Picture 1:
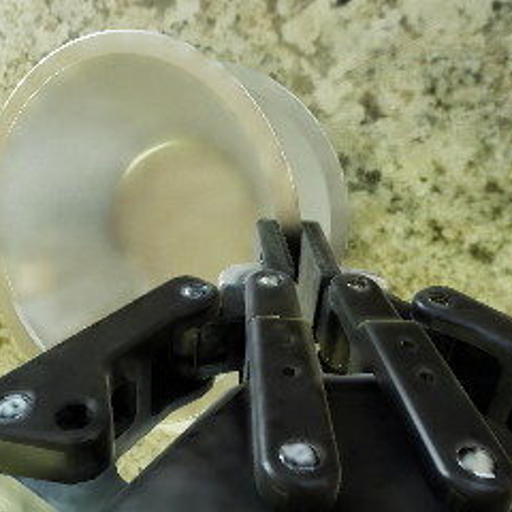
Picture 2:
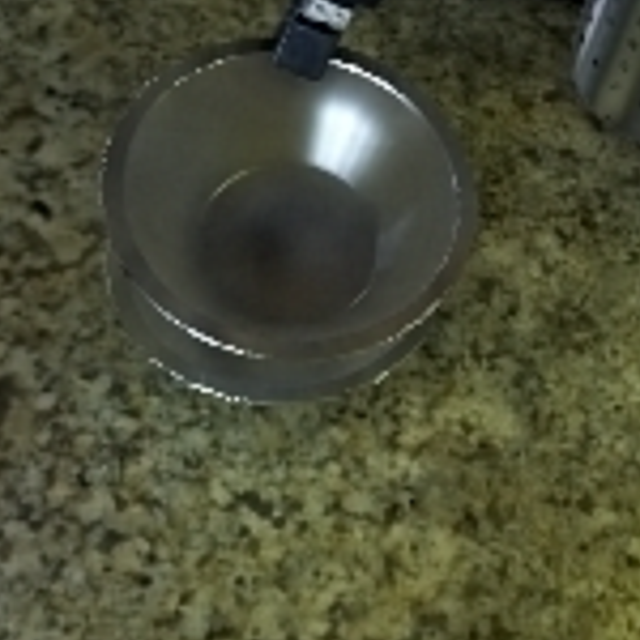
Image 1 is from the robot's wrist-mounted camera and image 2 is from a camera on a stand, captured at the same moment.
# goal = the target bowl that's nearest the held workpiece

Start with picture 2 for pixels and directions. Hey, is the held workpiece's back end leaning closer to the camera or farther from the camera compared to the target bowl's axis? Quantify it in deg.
closer, 9 degrees

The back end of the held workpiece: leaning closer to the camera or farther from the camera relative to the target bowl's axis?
closer

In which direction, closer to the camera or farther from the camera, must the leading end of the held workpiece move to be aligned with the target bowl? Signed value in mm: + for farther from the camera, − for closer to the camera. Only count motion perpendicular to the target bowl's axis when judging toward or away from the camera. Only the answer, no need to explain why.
-0.5

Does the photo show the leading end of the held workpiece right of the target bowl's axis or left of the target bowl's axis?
right

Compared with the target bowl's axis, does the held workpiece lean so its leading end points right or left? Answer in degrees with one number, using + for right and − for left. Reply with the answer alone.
-2
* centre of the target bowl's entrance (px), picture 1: [188, 220]
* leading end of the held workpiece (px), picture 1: [184, 225]
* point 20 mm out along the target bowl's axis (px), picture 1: [170, 223]
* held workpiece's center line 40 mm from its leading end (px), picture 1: [128, 234]
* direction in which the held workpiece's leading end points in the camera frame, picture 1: [0.44, -0.13, 0.89]
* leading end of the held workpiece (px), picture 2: [285, 245]
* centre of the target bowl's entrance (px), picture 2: [281, 254]
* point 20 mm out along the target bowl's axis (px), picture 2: [283, 225]
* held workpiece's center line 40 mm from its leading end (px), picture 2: [294, 197]
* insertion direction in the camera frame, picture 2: [-0.18, 0.59, 0.79]
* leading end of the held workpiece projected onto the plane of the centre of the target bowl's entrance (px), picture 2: [285, 254]
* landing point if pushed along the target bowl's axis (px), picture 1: [189, 224]

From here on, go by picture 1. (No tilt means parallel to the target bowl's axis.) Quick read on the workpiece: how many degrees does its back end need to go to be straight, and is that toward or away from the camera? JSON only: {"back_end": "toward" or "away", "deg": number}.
{"back_end": "toward", "deg": 9}

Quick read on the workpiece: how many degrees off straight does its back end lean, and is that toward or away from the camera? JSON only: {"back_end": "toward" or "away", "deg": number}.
{"back_end": "away", "deg": 9}
